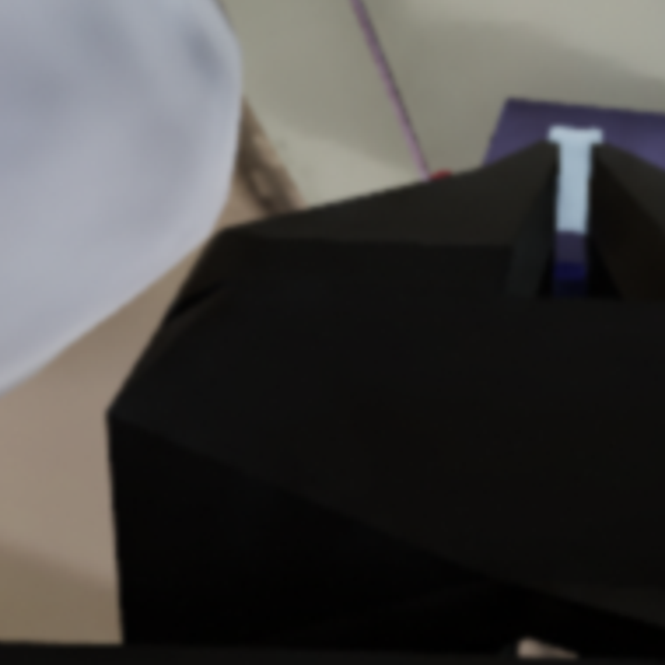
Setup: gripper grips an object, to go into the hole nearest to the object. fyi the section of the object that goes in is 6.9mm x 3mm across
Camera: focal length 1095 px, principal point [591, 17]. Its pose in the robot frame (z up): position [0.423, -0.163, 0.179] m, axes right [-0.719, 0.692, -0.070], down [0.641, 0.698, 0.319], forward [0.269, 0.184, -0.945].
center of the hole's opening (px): [553, 269]
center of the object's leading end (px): [570, 229]
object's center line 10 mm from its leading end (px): [576, 160]
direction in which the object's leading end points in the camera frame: [-0.08, 0.95, 0.32]
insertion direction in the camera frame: [-0.08, 0.94, 0.32]
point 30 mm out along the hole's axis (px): [570, 55]
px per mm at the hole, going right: 7.6
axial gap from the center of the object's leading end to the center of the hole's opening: 5.1 mm
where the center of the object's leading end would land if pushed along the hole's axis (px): [568, 263]
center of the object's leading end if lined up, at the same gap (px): [556, 234]
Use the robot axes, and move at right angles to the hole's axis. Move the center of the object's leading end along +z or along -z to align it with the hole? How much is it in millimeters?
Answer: 1.7 mm +z
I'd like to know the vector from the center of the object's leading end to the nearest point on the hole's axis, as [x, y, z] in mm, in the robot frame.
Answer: [1.1, -1.3, 1.7]
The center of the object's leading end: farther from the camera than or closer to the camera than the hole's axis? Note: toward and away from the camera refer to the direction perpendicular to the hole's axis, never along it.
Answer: farther
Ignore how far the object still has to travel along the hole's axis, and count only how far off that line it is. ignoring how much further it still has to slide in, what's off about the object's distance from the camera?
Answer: it's too far
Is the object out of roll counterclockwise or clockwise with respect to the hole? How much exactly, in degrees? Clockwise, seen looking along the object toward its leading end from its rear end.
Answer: Unclear from this view: somewhere between 22° clockwise and 7° counterclockwise. I'd look again from closer, or from another side.
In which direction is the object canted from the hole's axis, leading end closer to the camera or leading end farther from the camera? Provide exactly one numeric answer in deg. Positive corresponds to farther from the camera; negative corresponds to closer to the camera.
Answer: 0
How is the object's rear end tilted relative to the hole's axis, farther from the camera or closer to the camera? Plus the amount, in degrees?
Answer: 0°
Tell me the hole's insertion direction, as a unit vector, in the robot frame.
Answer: [0.75, 0.66, 0.00]
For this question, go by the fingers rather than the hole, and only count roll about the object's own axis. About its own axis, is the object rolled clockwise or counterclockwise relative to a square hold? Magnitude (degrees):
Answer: Hard to tell from this view: probably between 24° clockwise and 5° counterclockwise. A closer look or another angle would help.
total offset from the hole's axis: 2.4 mm
